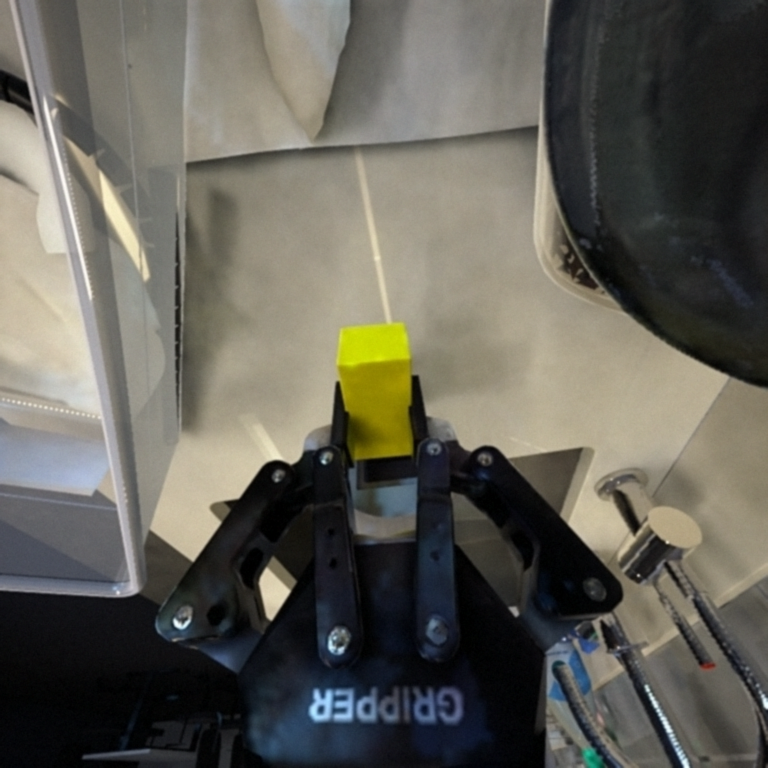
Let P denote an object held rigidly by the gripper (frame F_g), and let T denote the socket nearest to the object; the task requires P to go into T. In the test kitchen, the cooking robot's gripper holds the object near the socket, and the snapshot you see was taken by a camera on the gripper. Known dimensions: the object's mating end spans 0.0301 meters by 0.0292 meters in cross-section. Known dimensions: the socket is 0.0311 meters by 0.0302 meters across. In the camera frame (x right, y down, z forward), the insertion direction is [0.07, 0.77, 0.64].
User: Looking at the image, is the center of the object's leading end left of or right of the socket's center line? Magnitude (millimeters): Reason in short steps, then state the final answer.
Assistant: Leading end at [382, 436], socket at [391, 456]
Gap along the axis ≈ 10.3 mm
Pushed straight in, it lands at [383, 448]
Its miss has a component of 7.0 px left
Scale that way ≈ 1.8 px/mm
Offset = 7.0 / 1.8 = 3.9 mm
Final answer: 3.9 mm left
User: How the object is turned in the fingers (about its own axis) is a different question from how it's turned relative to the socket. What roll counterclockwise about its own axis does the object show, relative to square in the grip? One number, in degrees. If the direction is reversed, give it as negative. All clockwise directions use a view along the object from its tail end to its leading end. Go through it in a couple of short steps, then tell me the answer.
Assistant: Across its leading end, its midline runs from [354, 439] to [409, 434]
Square in the fingers, that would run from [354, 438] to [409, 434]
So it's rolled about 1° counterclockwise
Final answer: 1
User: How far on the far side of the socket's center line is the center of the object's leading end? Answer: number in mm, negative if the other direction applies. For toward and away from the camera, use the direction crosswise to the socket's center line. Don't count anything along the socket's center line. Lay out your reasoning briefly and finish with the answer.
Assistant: Leading end at [382, 436], socket at [391, 456]
Gap along the axis ≈ 10.3 mm
Pushed straight in, it lands at [383, 448]
Its miss has a component of 8.4 px away from the camera
Scale that way ≈ 1.44 px/mm
Offset = 8.4 / 1.44 = 5.8 mm
Final answer: 5.8
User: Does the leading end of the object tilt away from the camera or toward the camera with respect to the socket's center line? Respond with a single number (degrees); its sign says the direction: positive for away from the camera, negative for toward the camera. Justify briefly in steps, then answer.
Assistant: If it were straight, the object would be seen about 41° from end-on
It's seen about 41° from end-on
Its tail end leans 41 - 41 = 0°
Final answer: 0
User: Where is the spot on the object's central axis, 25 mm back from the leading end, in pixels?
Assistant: [378, 402]
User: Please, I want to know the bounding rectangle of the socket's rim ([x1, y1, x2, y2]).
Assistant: [362, 433, 423, 483]
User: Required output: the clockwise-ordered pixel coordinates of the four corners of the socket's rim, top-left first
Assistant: [362, 438], [415, 433], [423, 476], [363, 483]
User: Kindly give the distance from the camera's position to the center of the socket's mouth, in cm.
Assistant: 18.3 cm
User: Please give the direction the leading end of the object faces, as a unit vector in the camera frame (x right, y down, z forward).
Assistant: [0.07, 0.77, 0.64]
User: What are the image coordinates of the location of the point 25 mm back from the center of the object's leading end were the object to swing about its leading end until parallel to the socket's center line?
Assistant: [378, 402]
